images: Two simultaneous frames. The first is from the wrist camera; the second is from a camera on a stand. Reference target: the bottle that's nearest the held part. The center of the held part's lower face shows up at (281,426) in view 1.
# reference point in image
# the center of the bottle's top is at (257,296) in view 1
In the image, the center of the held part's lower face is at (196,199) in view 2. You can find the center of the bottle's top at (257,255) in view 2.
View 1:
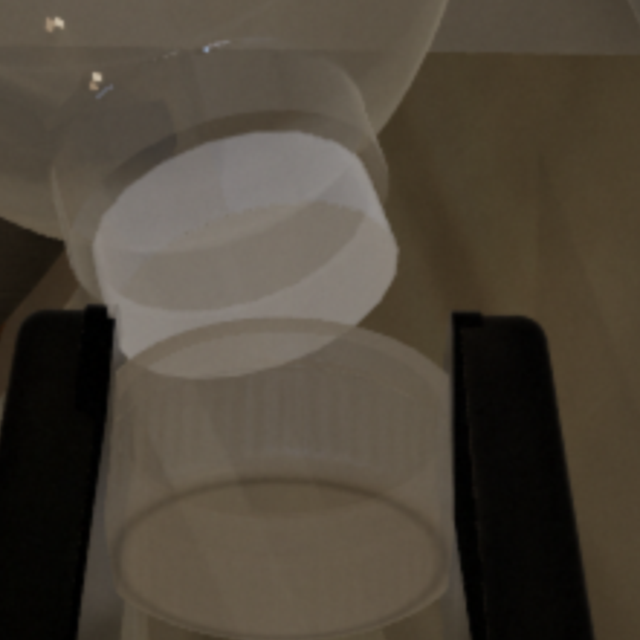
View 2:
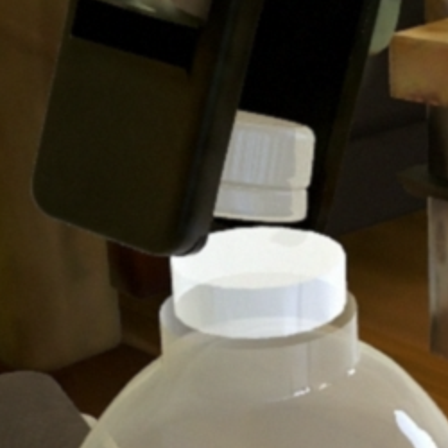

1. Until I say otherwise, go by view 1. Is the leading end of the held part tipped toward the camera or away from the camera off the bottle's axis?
away

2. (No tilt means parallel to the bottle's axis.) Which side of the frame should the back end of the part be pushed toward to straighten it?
Right

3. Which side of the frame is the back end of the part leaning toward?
Left

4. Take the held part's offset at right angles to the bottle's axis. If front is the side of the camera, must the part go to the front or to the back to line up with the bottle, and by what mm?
To the front, 8.5 mm.
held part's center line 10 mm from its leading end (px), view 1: (279,546)
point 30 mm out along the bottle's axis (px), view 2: (247,16)
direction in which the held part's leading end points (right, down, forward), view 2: [-0.18, 0.97, 0.14]
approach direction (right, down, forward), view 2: [0.00, 0.93, 0.36]
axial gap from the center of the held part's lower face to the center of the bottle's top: 6.2 mm
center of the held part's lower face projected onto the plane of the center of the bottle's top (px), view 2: (199,245)
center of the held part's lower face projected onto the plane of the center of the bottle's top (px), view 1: (259,357)

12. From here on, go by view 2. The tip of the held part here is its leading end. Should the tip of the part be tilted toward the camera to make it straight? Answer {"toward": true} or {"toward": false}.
{"toward": false}

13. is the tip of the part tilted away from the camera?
no
